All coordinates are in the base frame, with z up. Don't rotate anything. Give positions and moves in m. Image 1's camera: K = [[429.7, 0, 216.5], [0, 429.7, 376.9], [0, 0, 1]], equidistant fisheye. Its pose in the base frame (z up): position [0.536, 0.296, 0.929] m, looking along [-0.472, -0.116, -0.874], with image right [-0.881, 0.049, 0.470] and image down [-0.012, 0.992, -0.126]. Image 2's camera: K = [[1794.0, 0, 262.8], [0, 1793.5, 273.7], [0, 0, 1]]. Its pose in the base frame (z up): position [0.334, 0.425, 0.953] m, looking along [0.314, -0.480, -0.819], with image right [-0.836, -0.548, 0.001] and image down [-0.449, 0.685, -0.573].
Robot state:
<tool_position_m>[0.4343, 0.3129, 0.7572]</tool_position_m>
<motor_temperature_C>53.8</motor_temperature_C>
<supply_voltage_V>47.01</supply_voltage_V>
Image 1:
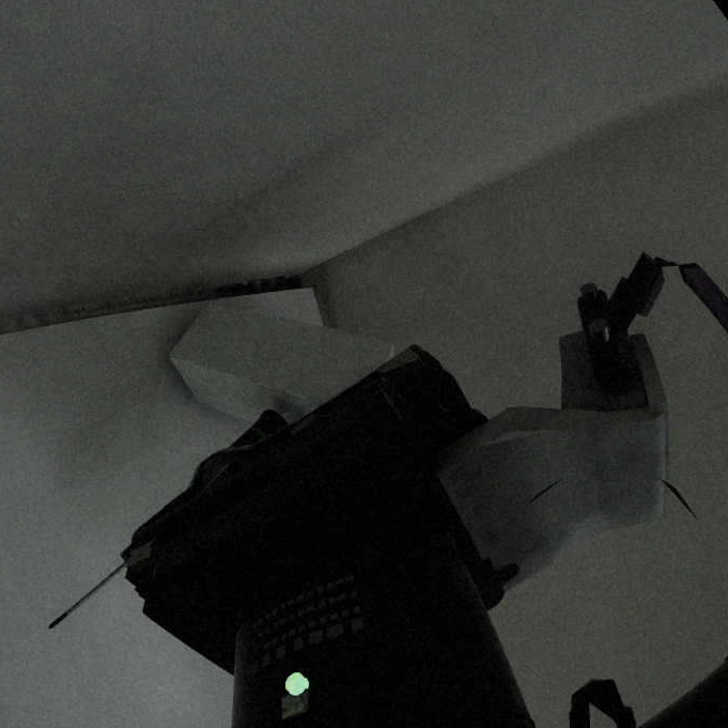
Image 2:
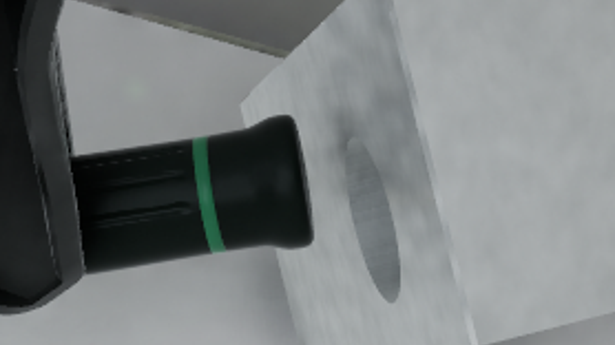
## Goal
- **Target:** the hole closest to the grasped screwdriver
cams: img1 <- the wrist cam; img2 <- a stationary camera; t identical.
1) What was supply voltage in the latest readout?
47.01 V
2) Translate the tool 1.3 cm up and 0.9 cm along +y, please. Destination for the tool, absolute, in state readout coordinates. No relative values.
[0.4343, 0.3219, 0.7702]
